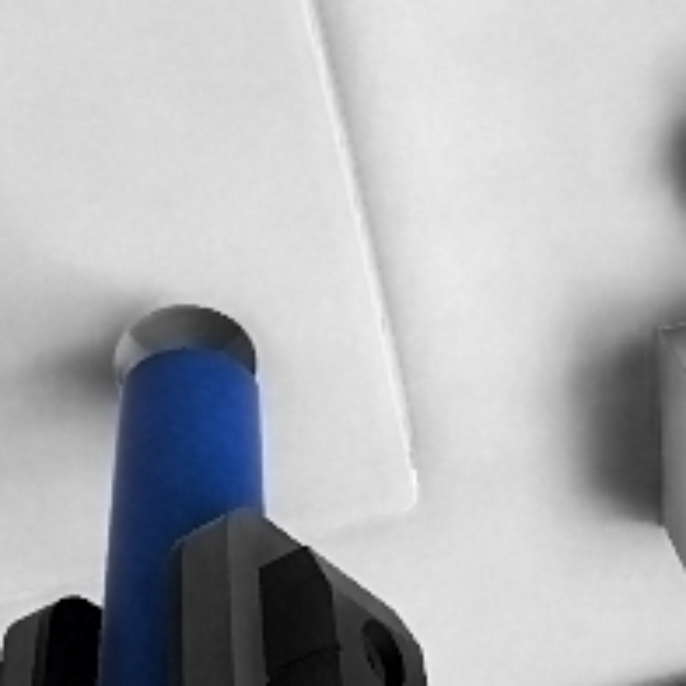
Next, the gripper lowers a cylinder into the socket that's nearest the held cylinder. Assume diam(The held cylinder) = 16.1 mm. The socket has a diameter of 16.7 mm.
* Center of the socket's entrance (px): (185, 366)
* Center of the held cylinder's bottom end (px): (189, 396)
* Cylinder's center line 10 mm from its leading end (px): (188, 462)
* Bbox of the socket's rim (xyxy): [114, 305, 255, 422]
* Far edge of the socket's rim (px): (186, 423)
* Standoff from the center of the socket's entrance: 6.4 mm
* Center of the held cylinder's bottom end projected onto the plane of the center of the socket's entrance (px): (189, 364)
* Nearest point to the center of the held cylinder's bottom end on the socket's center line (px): (185, 397)
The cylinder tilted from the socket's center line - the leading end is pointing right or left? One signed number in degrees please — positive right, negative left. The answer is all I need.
2
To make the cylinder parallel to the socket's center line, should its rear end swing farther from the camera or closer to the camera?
Closer
